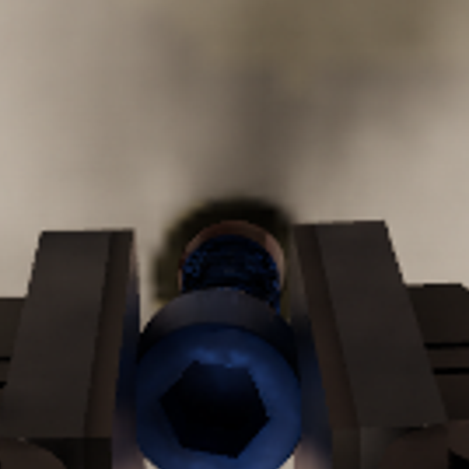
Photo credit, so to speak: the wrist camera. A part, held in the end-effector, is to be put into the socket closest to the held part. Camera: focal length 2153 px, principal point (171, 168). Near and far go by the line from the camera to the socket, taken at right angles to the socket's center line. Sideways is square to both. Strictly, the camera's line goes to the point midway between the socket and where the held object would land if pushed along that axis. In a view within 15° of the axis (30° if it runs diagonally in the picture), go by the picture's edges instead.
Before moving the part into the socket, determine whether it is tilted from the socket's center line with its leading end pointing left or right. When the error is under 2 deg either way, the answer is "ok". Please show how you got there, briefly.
Leading end at (231, 278)
20 mm back along its center line: (220, 366)
If it were straight, that would be at (271, 376)
The difference has a component of 43.0 px left
At about 13.77 px/mm, that's 43.0 / 13.77 = 3.1 mm
Its rear end leans asin(3.1 / 20) = 9° that way, so its leading end points right
Answer: Right

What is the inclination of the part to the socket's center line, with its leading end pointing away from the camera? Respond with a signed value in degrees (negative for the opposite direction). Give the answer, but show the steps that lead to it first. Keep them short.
Leading end at (231, 278)
20 mm back along its center line: (220, 366)
If it were straight, that would be at (271, 376)
The difference has a component of 26.9 px closer to the camera
At about 12.53 px/mm, that's 26.9 / 12.53 = 2.1 mm
Its rear end leans asin(2.1 / 20) = 6° that way, so its leading end points farther from the camera
Answer: 6

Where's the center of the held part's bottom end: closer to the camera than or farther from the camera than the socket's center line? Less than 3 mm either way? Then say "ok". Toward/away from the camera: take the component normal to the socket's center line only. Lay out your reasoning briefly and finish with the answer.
Leading end at (231, 278), socket at (233, 274)
Gap along the axis ≈ 1.0 mm
Pushed straight in, it lands at (229, 274)
Its miss has a component of 2.3 px closer to the camera
Scale that way ≈ 11.29 px/mm
Offset = 2.3 / 11.29 = 0.2 mm
Answer: ok

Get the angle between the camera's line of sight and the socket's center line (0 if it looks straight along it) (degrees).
23 deg

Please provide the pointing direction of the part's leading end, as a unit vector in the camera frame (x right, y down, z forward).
[0.06, -0.27, 0.96]

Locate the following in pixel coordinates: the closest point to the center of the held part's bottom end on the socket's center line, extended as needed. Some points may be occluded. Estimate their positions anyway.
(235, 279)
